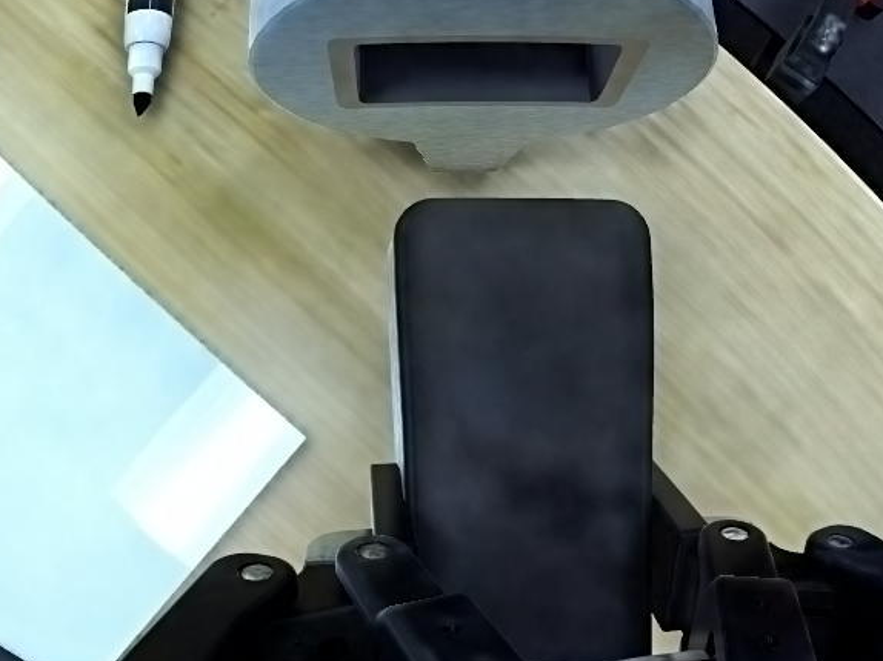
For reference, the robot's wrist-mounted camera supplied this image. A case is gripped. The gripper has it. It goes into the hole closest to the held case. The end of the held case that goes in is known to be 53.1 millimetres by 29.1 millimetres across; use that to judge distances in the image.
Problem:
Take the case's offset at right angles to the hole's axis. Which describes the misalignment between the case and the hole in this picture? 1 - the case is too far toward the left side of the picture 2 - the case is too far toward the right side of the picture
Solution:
2

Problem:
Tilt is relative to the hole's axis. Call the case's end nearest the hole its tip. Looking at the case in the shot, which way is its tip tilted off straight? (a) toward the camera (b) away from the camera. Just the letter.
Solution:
b

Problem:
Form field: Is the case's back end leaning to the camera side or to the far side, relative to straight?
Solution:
The back end leans 2° to the camera side.

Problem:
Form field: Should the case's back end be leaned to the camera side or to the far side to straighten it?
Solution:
The back end should be leaned 2° to the far side.

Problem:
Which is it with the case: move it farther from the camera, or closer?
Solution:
Move it farther from the camera, 3 mm.
